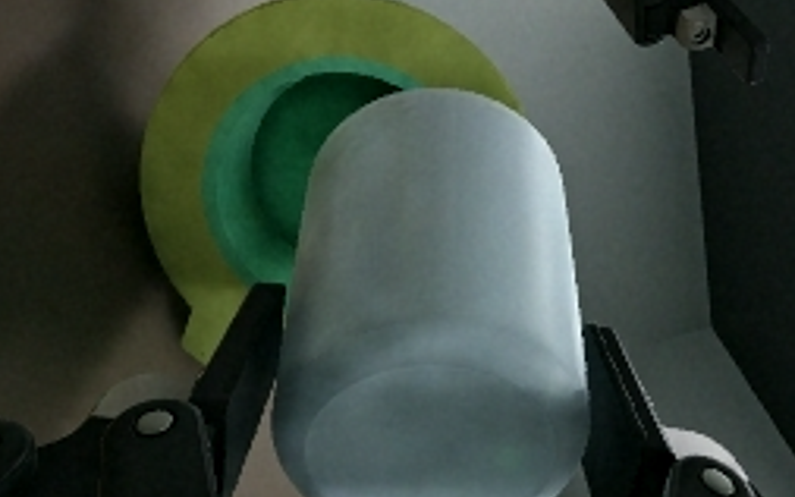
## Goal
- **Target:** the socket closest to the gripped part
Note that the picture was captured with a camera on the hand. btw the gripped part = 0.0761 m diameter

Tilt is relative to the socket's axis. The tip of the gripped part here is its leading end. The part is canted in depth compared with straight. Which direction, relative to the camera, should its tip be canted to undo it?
Away from the camera

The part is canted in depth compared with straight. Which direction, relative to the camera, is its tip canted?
Toward the camera

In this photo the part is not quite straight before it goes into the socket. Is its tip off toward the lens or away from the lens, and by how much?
Toward the lens, 14°

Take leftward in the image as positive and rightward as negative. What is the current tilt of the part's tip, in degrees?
5°

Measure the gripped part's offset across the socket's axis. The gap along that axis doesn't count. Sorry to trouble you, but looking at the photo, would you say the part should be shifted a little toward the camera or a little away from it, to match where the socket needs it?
away

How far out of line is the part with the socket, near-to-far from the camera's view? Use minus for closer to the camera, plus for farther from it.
-10.5 mm

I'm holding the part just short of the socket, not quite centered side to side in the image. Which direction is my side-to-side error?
Rightward.

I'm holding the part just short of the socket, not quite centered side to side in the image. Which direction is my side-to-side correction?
Leftward.

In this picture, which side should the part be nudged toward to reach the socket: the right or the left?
It should be nudged toward the left.
